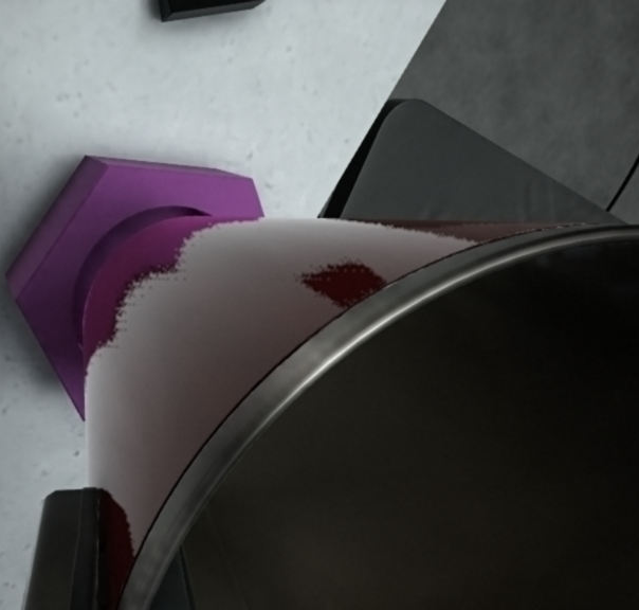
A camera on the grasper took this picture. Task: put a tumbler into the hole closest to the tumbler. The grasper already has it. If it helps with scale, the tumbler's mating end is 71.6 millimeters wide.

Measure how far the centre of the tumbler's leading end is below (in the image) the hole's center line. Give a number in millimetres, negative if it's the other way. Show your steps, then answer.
Leading end at x=190, y=324, hole at x=167, y=302
Gap along the axis ≈ 37.8 mm
Pushed straight in, it lands at x=152, y=289
Its miss has a component of 14.4 px up in the image
Scale that way ≈ 2.5 px/mm
Offset = 14.4 / 2.5 = 5.8 mm
Answer: -5.8
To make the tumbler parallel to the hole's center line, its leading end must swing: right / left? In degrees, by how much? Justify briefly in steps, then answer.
Leading end at x=190, y=324
50 mm back along its center line: x=242, y=375
If it were straight, that would be at x=268, y=394
The difference has a component of 26.3 px left
At about 3.71 px/mm, that's 26.3 / 3.71 = 7.1 mm
Its rear end leans asin(7.1 / 50) = 8° that way, so its leading end points right
Answer: 8 degrees left
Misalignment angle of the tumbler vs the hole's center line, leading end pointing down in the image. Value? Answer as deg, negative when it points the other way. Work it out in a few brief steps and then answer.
Leading end at x=190, y=324
50 mm back along its center line: x=242, y=375
If it were straight, that would be at x=268, y=394
The difference has a component of 22.2 px up in the image
At about 3.69 px/mm, that's 22.2 / 3.69 = 6.0 mm
Its rear end leans asin(6.0 / 50) = 7° that way, so its leading end points down in the image
Answer: +7
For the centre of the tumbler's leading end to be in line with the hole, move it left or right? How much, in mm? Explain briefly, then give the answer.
Leading end at x=190, y=324, hole at x=167, y=302
Gap along the axis ≈ 37.8 mm
Pushed straight in, it lands at x=152, y=289
Its miss has a component of 14.7 px left
Scale that way ≈ 2.5 px/mm
Offset = 14.7 / 2.5 = 5.9 mm
Answer: 5.9 mm right
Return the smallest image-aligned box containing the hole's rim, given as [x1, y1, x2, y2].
[71, 205, 252, 390]
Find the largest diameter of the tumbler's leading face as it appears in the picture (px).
216
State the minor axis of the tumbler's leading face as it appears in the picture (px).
202
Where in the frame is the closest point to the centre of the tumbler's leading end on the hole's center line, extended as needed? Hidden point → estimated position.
x=207, y=338
